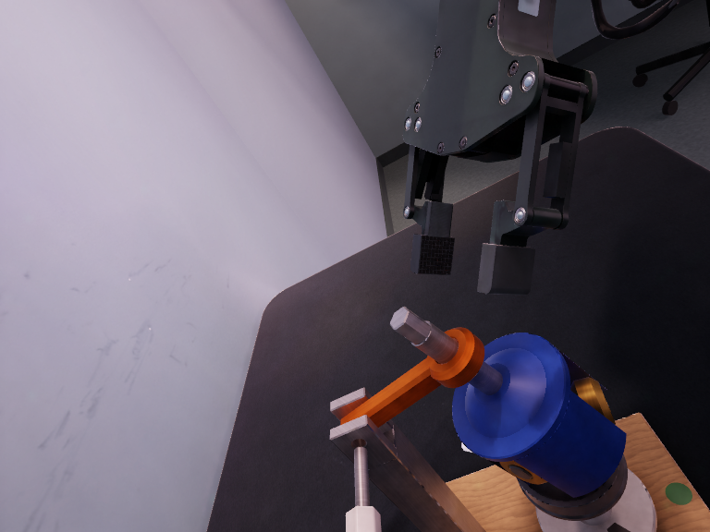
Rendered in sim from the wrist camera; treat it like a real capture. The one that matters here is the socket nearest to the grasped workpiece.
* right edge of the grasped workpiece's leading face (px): (367, 448)
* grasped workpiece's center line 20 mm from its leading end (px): (362, 492)
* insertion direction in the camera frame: [-0.03, -0.54, 0.84]
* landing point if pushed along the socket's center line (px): (360, 442)

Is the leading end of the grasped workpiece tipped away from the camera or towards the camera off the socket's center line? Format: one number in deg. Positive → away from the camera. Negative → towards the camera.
-5

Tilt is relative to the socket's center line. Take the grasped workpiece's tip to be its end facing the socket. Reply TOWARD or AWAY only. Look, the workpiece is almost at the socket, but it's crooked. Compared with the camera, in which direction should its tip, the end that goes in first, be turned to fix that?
AWAY
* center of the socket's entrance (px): (359, 443)
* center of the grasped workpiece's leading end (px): (360, 448)
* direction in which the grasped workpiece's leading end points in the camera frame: [-0.03, -0.61, 0.79]
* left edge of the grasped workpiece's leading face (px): (353, 449)

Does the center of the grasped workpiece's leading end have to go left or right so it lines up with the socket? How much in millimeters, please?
left, 0.5 mm
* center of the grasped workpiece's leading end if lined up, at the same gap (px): (359, 449)
